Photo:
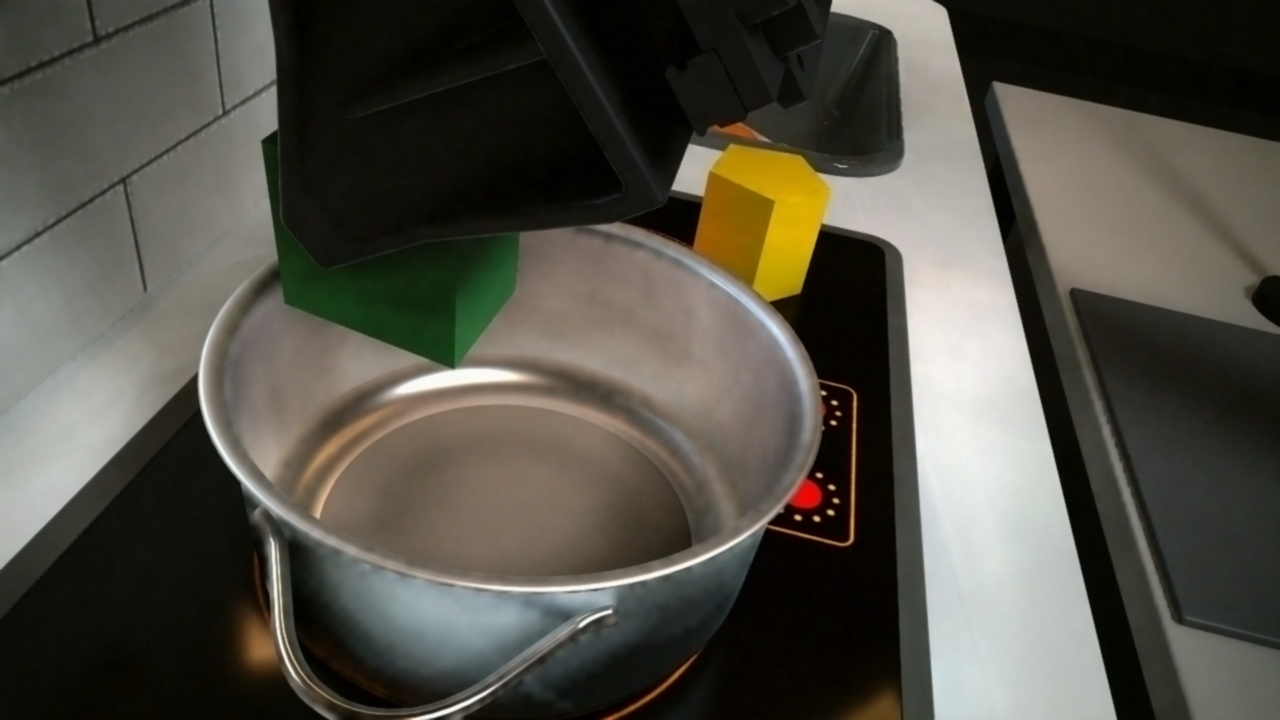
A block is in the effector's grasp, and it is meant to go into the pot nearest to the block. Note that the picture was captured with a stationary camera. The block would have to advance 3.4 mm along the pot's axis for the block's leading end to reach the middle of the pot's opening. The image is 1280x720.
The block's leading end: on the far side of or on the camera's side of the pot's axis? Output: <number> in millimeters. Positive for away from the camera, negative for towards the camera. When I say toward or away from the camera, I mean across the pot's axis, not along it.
11
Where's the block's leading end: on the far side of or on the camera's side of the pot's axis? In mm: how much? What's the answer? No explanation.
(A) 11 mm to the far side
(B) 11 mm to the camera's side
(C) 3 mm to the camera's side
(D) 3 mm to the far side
A
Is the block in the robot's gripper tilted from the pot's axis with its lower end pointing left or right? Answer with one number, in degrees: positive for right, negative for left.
0
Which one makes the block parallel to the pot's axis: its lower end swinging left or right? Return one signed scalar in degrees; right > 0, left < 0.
0
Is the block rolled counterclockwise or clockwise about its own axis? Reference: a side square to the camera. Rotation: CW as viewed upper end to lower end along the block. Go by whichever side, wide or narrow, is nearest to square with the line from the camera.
clockwise
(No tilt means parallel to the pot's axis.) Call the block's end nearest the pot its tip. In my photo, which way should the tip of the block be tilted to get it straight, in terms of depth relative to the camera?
Toward the camera
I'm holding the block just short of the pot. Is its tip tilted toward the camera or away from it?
Away from the camera.
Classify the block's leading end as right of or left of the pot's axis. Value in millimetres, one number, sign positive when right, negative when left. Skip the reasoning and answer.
-25
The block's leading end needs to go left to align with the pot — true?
no
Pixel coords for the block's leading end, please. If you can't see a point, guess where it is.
(403, 297)
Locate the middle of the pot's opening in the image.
(528, 348)
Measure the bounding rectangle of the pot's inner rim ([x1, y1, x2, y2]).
[216, 208, 807, 573]
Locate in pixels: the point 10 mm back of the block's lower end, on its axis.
(402, 259)
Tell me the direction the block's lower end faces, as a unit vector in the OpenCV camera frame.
[-0.15, 0.70, 0.69]
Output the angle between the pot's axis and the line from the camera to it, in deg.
53 degrees
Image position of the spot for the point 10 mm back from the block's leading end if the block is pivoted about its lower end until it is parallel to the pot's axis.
(403, 255)
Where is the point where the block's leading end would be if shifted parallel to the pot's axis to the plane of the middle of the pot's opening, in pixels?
(403, 310)
